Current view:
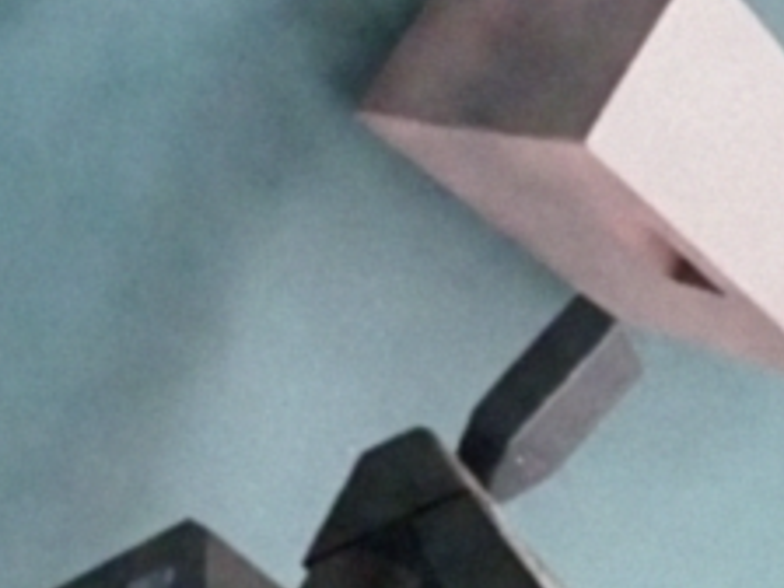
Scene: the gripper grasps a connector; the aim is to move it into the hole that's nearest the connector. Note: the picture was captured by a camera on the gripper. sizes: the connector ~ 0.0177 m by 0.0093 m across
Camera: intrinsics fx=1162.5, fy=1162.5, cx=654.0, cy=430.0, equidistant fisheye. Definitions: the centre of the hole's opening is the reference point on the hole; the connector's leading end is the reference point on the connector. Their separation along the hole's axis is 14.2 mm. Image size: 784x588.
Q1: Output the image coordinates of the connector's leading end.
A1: [615, 330]
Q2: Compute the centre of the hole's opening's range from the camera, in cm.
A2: 17.8 cm
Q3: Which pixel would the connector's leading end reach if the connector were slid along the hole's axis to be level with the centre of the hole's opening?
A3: [661, 249]
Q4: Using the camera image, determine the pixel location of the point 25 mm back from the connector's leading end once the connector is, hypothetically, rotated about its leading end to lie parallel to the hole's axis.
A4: [533, 478]
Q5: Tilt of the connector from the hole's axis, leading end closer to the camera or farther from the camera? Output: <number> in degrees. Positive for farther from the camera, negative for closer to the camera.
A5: 1
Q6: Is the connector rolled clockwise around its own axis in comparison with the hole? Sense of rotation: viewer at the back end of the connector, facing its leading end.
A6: Yes
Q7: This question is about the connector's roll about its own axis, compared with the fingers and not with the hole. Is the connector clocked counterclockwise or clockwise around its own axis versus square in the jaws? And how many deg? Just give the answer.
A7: Clockwise, 18°
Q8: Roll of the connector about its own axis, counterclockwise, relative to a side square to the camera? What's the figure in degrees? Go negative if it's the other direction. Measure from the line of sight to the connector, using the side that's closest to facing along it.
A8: 29
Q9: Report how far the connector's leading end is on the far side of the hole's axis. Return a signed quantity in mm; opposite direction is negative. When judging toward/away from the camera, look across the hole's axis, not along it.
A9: -3.1
